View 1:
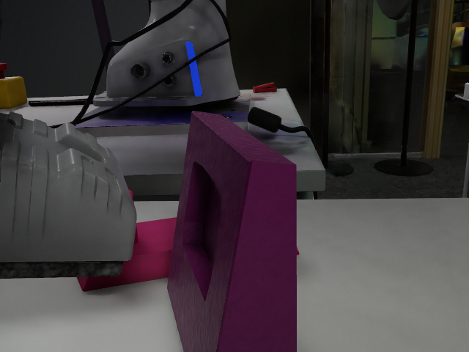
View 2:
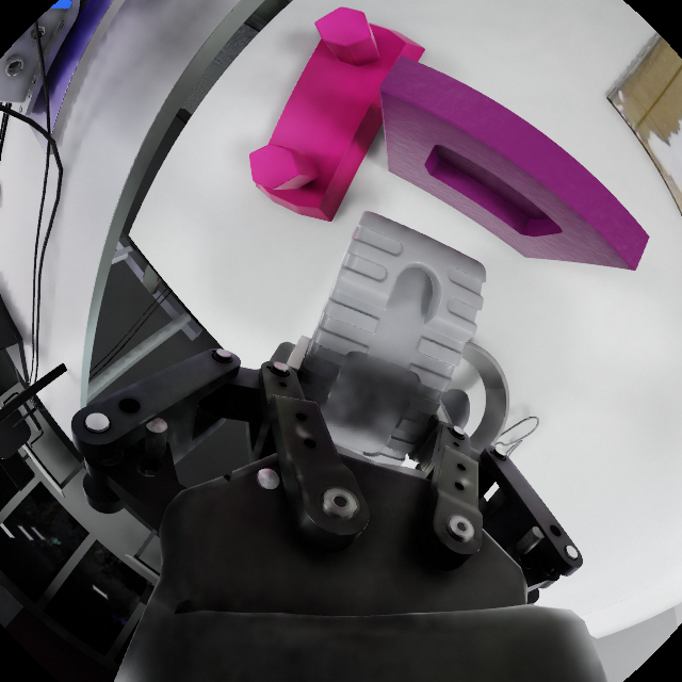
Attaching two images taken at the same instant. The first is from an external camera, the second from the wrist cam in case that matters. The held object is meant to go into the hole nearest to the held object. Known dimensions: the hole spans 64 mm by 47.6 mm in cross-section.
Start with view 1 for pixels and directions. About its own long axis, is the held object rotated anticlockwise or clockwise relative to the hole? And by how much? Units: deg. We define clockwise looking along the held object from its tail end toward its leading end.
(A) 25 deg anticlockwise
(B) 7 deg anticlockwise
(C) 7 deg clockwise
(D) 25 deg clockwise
C
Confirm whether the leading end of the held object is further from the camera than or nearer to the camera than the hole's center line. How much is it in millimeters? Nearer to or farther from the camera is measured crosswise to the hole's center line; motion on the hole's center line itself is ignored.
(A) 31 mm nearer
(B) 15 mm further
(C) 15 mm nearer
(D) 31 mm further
B
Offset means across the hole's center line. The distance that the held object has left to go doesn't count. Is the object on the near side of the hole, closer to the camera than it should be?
No
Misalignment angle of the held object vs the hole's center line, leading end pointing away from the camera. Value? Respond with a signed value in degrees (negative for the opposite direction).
7
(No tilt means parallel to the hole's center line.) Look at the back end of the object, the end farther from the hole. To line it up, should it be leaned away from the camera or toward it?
Away
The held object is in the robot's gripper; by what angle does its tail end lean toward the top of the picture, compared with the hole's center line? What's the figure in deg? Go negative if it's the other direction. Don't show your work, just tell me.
-1
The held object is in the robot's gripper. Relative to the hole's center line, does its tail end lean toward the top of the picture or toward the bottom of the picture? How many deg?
Down, 1 deg
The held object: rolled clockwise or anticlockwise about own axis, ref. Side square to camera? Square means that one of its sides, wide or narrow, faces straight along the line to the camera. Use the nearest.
Clockwise
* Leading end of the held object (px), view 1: (125, 205)
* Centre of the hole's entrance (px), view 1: (199, 221)
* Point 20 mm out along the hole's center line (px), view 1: (155, 219)
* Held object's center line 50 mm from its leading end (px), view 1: (7, 200)
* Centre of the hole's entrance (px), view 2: (489, 195)
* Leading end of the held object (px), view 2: (424, 235)
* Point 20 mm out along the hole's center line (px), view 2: (469, 231)
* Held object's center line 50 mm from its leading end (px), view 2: (379, 338)
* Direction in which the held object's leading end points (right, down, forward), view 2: [0.37, -0.88, -0.31]
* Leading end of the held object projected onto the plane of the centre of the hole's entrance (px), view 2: (459, 175)
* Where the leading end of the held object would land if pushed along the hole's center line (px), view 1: (192, 209)
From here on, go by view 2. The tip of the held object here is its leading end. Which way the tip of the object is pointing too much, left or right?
It points too much to the left.
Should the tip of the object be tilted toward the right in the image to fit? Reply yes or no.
yes
